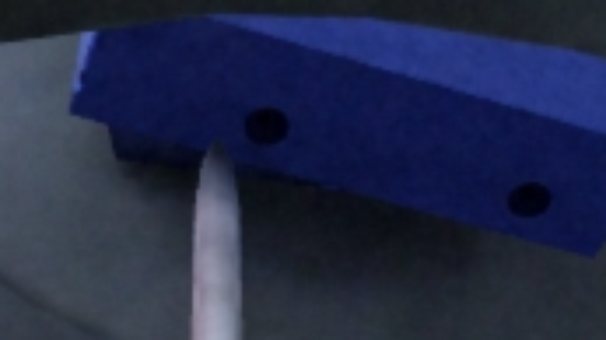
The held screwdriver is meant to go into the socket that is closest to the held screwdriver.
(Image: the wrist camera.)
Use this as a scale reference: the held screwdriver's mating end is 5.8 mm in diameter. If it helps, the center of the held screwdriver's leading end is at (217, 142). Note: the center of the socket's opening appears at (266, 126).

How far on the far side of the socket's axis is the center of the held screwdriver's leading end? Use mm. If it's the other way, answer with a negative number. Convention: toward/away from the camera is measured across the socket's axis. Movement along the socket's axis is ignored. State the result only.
-3

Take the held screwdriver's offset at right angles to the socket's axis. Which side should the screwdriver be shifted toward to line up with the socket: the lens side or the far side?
the far side

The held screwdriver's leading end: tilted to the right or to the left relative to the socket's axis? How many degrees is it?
0.6 degrees left

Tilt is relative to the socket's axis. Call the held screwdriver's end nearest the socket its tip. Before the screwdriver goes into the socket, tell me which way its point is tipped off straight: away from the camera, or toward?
Away

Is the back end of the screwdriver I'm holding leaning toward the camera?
Yes.
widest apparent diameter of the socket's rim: 46 px
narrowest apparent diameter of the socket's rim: 37 px
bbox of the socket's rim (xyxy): [243, 107, 289, 145]
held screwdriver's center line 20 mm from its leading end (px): (218, 226)
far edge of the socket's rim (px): (266, 145)
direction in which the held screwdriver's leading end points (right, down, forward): [0.02, -0.54, 0.84]
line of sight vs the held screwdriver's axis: 32.2 degrees
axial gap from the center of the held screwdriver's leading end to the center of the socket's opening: 7 mm
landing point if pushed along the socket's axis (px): (217, 112)
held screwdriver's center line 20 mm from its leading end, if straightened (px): (216, 234)
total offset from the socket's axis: 8 mm
